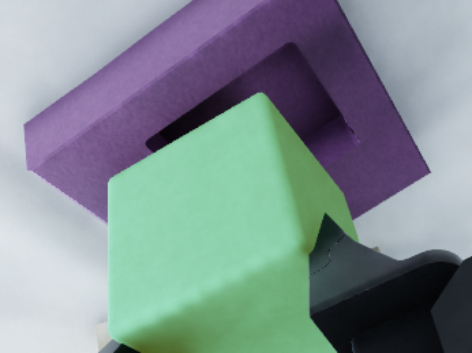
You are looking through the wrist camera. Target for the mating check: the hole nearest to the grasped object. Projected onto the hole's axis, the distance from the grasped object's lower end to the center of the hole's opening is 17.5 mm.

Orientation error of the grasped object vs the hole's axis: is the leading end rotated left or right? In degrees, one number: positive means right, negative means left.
+8

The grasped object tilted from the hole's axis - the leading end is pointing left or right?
right

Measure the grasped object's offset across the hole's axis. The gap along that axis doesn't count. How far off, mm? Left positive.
15.1 mm

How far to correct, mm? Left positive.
-15.1 mm

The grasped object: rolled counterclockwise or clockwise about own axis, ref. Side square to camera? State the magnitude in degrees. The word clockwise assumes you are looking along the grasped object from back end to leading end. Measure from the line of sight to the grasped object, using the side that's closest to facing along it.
counterclockwise, 26 degrees

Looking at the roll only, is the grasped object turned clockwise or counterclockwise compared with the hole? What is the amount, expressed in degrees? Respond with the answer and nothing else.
counterclockwise, 1 degree
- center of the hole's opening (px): (259, 143)
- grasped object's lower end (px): (231, 185)
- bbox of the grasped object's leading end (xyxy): [106, 87, 343, 260]
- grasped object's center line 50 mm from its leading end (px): (253, 308)
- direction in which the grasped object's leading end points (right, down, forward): [-0.16, -0.74, 0.66]
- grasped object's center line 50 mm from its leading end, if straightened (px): (276, 301)
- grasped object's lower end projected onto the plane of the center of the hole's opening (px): (218, 152)
